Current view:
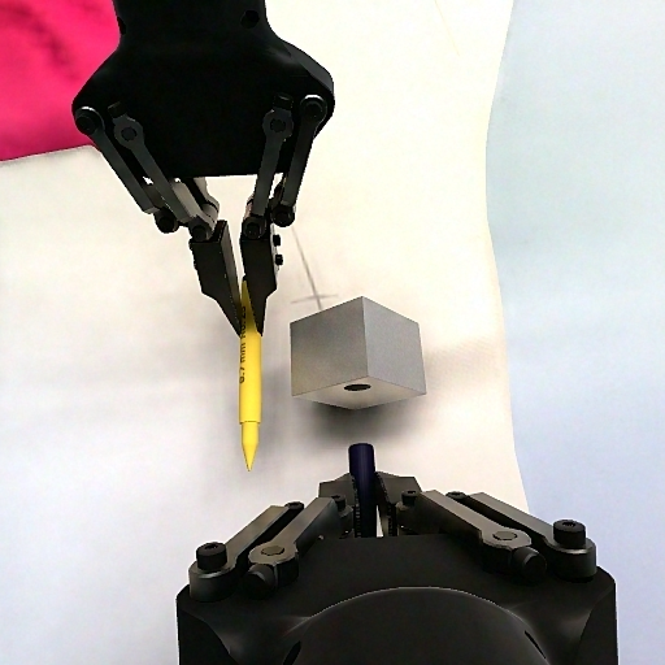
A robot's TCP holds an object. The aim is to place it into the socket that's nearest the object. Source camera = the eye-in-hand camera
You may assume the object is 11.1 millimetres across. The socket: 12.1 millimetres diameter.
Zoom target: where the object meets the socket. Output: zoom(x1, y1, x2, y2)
zoom(250, 370, 440, 560)
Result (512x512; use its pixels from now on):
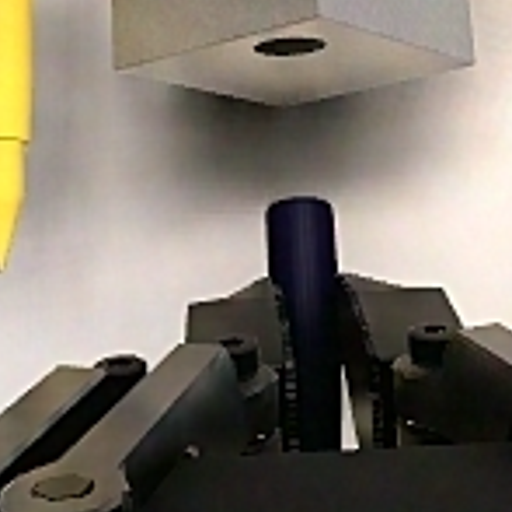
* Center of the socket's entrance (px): (289, 46)
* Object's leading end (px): (298, 206)
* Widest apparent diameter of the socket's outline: 73 px
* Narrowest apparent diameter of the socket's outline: 18 px
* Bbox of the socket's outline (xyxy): [253, 37, 326, 55]
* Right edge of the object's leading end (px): (333, 204)
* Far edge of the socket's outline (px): (290, 55)
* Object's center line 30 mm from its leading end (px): (311, 402)
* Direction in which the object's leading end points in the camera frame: [-0.04, -0.87, 0.49]
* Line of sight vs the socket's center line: 76°
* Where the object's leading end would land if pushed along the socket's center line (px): (288, 51)
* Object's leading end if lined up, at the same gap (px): (300, 203)
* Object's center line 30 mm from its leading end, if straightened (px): (312, 405)
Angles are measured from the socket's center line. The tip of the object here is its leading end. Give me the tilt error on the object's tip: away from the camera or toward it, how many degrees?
Away from the camera, 9°
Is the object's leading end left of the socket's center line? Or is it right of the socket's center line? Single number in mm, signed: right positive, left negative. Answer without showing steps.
-0.3
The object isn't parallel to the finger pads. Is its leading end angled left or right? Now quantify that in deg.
Right, 1°
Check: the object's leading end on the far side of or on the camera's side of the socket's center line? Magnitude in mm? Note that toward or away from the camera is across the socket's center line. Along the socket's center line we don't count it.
Unclear from this view: somewhere between 1.0 mm to the camera's side and 9.0 mm to the far side. I'd look again from closer, or from another side.
